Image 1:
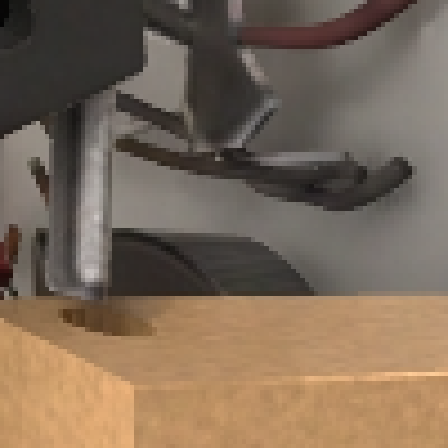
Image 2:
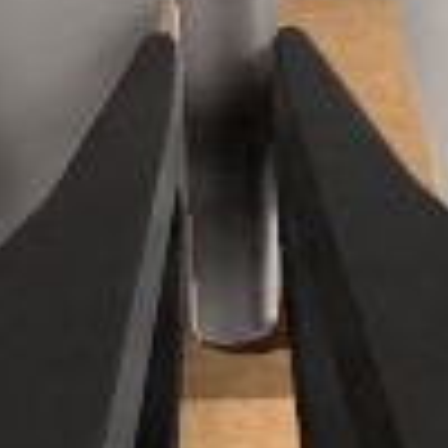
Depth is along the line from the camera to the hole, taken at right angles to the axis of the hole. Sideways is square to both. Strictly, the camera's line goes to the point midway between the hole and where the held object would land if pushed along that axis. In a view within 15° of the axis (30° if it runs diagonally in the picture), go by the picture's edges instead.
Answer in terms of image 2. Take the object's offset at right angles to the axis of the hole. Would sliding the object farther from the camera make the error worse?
No
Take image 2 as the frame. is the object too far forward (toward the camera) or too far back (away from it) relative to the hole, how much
too far forward, 3.0 mm
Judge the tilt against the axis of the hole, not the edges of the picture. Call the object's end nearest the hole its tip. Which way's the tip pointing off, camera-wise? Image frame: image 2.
Toward the camera.
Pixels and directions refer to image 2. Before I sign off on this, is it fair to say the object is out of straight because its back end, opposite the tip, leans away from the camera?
Yes
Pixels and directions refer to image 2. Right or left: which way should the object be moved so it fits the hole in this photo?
right
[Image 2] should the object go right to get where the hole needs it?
yes
